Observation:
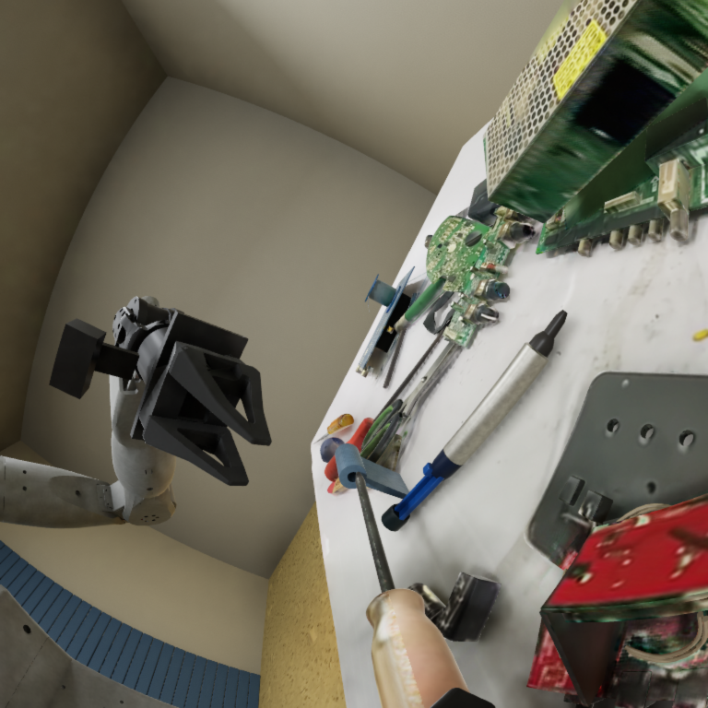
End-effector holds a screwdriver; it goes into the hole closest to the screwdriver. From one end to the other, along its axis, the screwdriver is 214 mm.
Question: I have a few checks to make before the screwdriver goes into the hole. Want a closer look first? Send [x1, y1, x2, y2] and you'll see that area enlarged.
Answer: [300, 430, 400, 530]
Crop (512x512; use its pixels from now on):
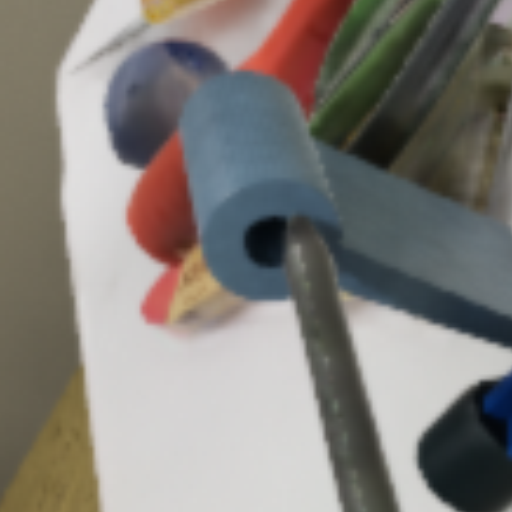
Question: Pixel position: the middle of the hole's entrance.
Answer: (272, 242)
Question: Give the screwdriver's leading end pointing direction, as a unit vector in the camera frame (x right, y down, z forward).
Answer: [-0.11, -0.12, 0.99]
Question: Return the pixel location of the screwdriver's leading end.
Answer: (298, 223)
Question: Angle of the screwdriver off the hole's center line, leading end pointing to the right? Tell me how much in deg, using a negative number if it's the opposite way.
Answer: 0
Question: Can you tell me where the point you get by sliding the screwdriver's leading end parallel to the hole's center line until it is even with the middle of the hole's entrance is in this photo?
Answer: (297, 222)
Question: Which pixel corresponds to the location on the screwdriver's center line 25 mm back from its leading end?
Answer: (323, 310)
